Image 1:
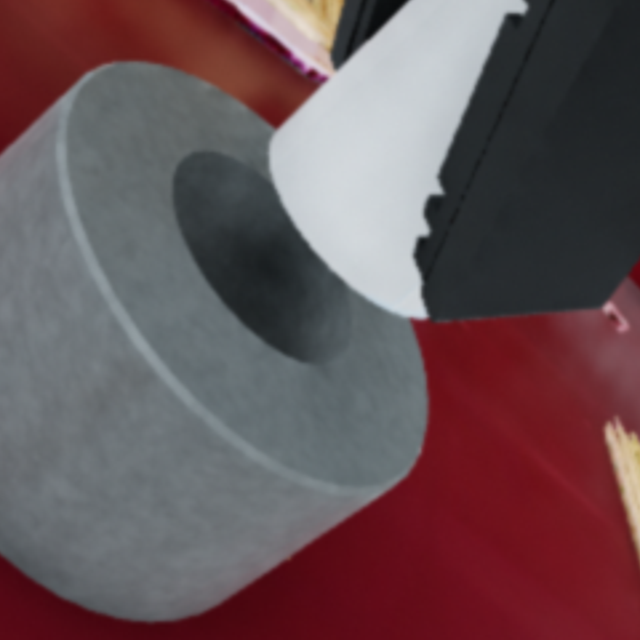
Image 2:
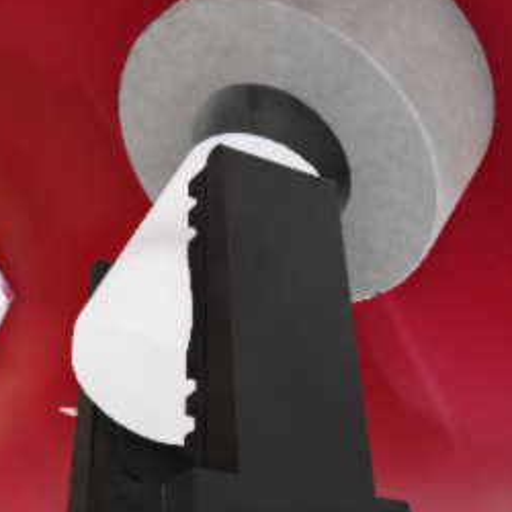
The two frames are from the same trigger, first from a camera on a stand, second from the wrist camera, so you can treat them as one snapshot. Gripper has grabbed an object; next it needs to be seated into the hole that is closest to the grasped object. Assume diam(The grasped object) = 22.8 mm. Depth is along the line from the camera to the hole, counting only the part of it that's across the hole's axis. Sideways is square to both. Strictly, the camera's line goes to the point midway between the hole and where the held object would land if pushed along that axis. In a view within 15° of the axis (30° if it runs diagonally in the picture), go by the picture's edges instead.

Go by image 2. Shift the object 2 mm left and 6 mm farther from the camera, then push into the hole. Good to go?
Not yet. Swing the object's back end 6.4° left, pivoting on its leading end. Then make that move, and slide it straight in.
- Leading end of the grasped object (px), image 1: [362, 215]
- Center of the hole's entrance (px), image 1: [266, 252]
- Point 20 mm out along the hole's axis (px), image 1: [410, 136]
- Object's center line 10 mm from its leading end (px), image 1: [434, 148]
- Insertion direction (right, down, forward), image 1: [-0.74, 0.62, 0.27]
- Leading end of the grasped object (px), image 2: [258, 203]
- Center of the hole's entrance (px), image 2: [269, 163]
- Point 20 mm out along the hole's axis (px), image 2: [199, 244]
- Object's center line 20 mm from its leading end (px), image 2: [193, 310]
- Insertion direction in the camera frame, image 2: [0.43, -0.53, 0.73]
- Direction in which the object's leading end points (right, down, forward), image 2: [0.35, -0.60, 0.72]
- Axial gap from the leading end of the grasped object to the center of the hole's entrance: 13 mm
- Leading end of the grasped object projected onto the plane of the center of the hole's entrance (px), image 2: [300, 152]
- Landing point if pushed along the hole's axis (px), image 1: [265, 291]
